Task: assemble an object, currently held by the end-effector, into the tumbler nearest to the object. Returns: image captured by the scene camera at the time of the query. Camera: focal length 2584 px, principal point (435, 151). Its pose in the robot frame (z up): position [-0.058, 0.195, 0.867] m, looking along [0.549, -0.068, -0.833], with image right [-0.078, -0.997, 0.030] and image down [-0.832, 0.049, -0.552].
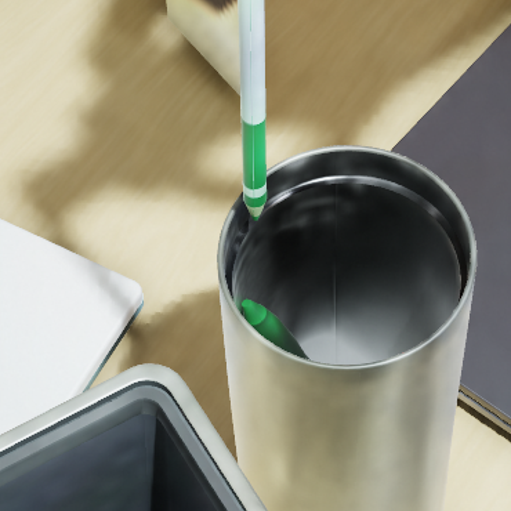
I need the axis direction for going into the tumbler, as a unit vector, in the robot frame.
[0.00, 0.00, -1.00]
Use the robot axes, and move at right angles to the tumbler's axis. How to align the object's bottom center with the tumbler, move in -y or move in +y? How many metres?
-y, 0.0274 m
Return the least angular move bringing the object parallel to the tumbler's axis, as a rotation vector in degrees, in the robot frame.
[-1, 0, 0]
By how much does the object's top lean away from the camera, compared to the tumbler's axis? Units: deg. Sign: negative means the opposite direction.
0
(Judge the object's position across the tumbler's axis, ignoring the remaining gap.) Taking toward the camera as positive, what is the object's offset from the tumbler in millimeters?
-13.6 mm
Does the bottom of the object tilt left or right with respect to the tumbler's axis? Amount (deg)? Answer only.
Left, 1 degree
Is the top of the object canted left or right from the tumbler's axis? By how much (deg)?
Right, 1 degree
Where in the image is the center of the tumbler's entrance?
(346, 254)
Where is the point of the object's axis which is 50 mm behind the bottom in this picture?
(253, 127)
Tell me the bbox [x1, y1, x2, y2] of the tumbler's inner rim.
[223, 150, 469, 363]
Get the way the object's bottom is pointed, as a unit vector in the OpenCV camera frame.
[-0.05, 0.56, 0.83]
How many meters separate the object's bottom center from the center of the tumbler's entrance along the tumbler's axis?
0.0002 m
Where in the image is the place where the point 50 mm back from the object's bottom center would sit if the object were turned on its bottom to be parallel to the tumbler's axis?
(250, 127)
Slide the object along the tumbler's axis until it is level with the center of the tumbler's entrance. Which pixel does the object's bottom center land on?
(255, 219)
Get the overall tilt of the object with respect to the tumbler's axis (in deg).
1 degree
